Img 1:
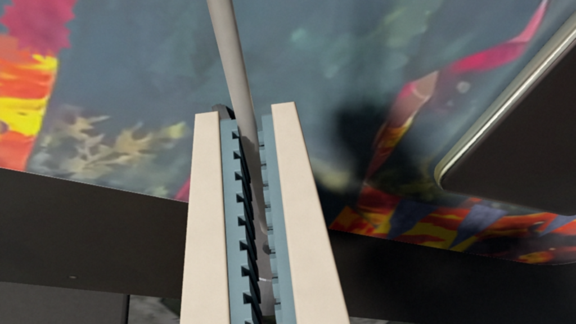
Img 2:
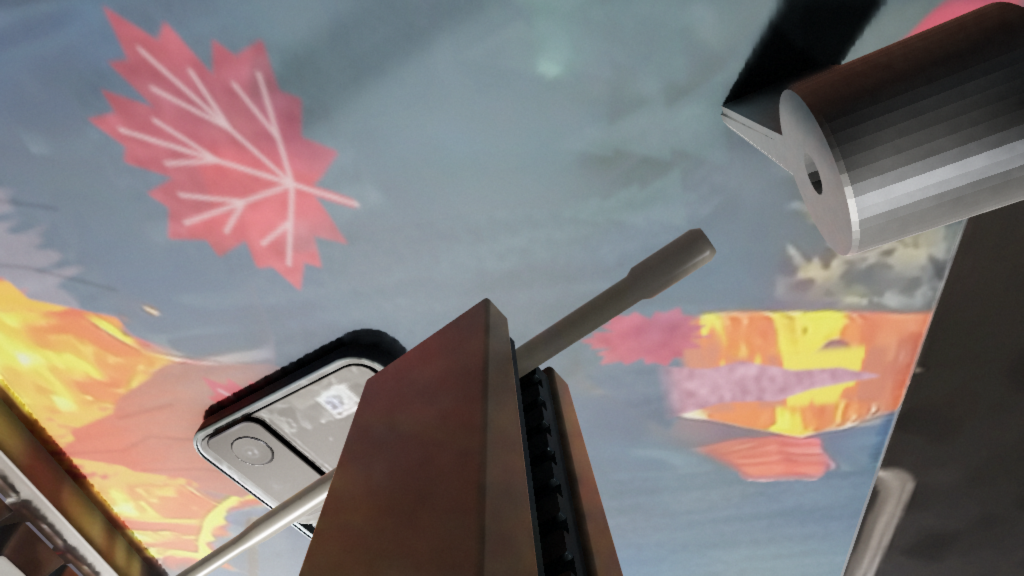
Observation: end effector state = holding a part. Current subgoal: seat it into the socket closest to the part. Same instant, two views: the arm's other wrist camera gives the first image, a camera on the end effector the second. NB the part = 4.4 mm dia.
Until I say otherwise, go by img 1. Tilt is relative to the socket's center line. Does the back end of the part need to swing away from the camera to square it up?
Yes
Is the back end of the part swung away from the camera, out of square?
No
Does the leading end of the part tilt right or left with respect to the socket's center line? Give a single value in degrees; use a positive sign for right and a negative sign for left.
8.9
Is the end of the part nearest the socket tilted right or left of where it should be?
right
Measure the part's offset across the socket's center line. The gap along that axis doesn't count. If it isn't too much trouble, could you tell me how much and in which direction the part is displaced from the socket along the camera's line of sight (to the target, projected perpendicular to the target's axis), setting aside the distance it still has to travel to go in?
3 mm toward the camera
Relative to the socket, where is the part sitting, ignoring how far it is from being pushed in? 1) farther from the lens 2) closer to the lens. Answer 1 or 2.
2
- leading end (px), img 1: [270, 229]
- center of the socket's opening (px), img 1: [271, 247]
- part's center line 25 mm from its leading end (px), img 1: [258, 177]
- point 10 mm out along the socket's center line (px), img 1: [275, 225]
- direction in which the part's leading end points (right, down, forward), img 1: [0.07, 0.53, 0.85]
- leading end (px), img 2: [708, 239]
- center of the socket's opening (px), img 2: [812, 173]
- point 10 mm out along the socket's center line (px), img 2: [723, 206]
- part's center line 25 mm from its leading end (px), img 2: [532, 353]
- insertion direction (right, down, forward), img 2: [0.90, -0.33, -0.28]
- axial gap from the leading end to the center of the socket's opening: 13 mm
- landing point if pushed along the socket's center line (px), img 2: [826, 197]
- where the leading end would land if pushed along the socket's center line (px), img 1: [266, 257]
